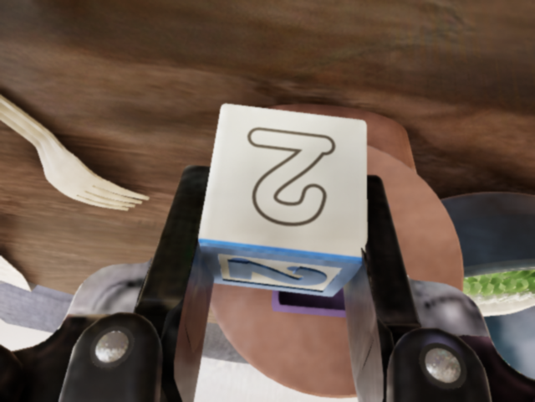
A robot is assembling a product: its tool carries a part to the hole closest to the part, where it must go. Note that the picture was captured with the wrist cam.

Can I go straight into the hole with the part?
Not yet. Tilt the part's back end 2° left and 5° toward the bottom of the picture, pivoting on its leading end. Shift the part 18.1 mm right and 1.2 mm toward the bottom of the picture. Then push it straight in.

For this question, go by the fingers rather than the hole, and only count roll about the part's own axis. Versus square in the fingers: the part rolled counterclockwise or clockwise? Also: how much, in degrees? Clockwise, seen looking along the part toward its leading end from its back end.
clockwise, 2°
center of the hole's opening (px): (333, 254)
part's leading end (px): (276, 230)
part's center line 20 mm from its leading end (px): (284, 197)
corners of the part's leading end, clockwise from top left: (226, 170), (336, 183), (333, 297), (208, 284)
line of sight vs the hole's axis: 16°
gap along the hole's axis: 22.5 mm
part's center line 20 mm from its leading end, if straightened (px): (280, 204)
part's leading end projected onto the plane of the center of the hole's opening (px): (274, 250)
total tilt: 6°
